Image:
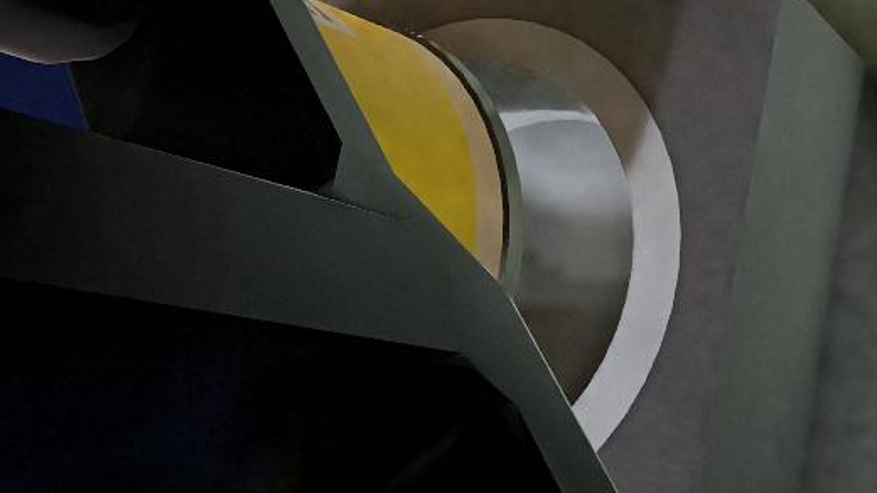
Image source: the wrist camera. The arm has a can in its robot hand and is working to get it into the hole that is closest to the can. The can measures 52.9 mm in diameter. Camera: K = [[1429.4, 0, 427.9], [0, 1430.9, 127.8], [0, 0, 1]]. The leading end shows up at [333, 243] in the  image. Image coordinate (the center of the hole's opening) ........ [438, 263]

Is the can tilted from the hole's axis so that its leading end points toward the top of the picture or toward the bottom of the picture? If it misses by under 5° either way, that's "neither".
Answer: up
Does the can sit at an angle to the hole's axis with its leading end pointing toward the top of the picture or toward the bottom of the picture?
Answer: up
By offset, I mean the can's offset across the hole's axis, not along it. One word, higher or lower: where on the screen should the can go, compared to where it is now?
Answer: higher
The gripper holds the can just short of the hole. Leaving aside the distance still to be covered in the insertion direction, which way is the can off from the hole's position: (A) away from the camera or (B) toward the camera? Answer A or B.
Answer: A
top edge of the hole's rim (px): [521, 65]
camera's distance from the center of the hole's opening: 17.8 cm
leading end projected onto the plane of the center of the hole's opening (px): [404, 273]
